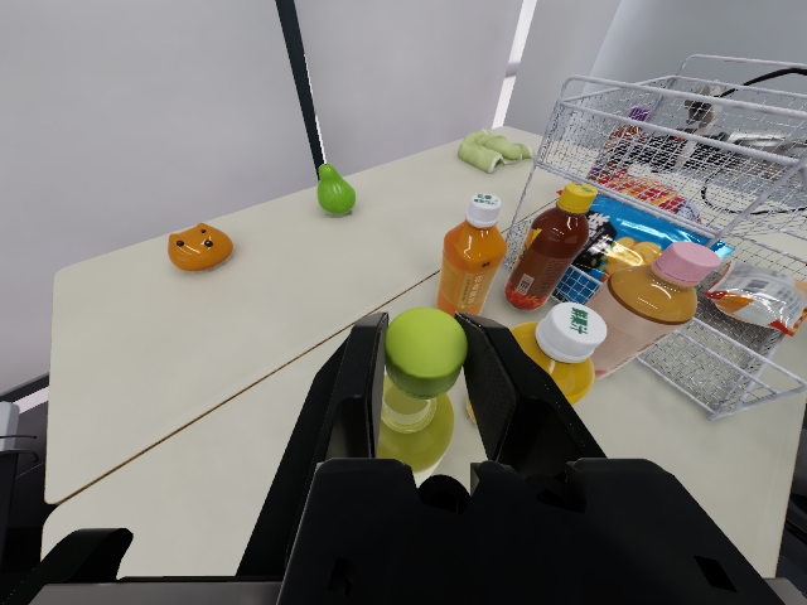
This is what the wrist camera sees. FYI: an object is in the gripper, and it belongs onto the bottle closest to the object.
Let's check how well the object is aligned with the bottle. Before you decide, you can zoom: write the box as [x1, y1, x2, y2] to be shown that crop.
[360, 330, 490, 460]
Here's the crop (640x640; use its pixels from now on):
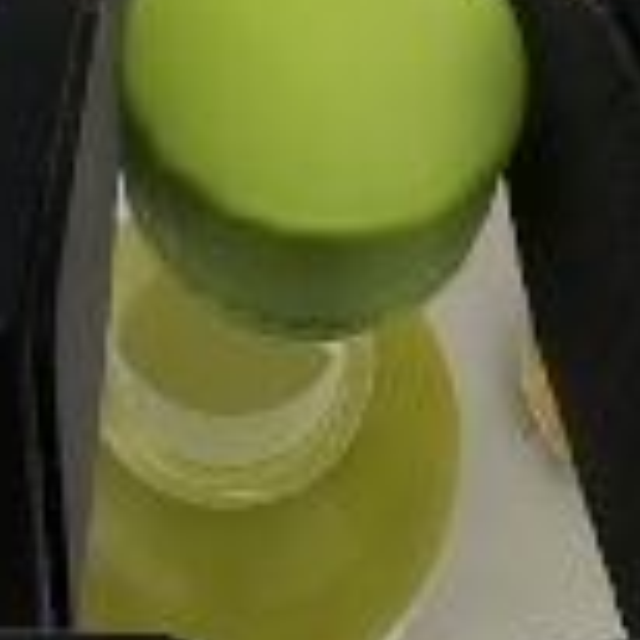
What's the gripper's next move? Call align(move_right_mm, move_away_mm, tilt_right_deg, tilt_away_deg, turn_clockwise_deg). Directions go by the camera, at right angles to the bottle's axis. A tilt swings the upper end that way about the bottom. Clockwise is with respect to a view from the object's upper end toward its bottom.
align(-5.7, -0.8, -1, 0, 0)
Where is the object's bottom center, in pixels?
x=303, y=159
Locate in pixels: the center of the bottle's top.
x=229, y=285
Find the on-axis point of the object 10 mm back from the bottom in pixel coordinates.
x=313, y=97
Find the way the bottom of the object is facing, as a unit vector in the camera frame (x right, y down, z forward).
[-0.01, 0.64, 0.77]
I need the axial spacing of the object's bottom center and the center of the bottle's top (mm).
25.8
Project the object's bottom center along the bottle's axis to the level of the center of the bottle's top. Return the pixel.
x=288, y=282
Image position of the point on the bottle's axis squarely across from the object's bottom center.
x=232, y=162
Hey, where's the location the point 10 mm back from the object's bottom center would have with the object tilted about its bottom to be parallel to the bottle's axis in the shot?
x=311, y=97
